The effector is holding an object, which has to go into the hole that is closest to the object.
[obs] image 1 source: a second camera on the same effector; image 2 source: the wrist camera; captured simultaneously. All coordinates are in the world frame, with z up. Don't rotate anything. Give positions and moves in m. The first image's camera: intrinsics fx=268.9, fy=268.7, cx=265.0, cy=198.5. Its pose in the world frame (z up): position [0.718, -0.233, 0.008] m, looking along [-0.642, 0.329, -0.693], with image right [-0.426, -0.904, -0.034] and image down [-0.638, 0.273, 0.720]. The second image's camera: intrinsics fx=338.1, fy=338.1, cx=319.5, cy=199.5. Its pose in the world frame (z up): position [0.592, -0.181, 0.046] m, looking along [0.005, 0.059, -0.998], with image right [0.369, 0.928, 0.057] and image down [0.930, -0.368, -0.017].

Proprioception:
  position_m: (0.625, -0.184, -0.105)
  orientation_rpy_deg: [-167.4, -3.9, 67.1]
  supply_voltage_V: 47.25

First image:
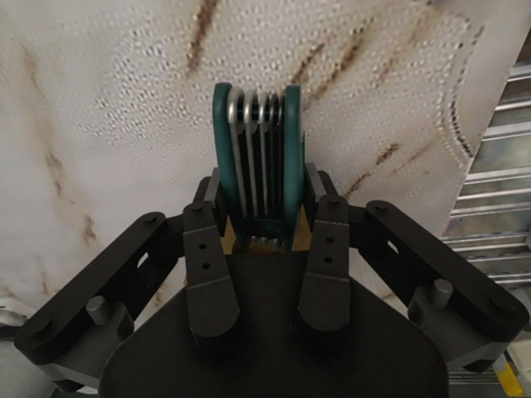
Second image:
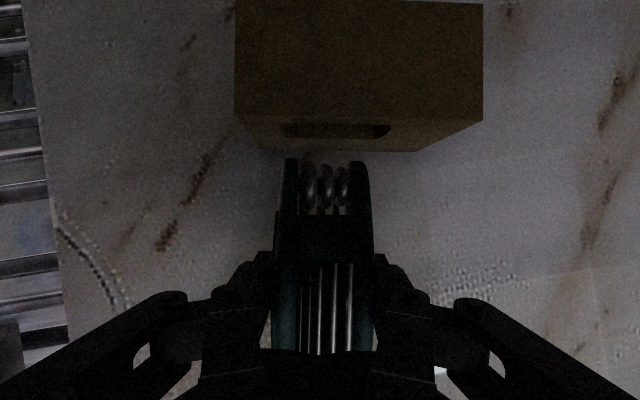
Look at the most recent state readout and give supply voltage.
47.25 V
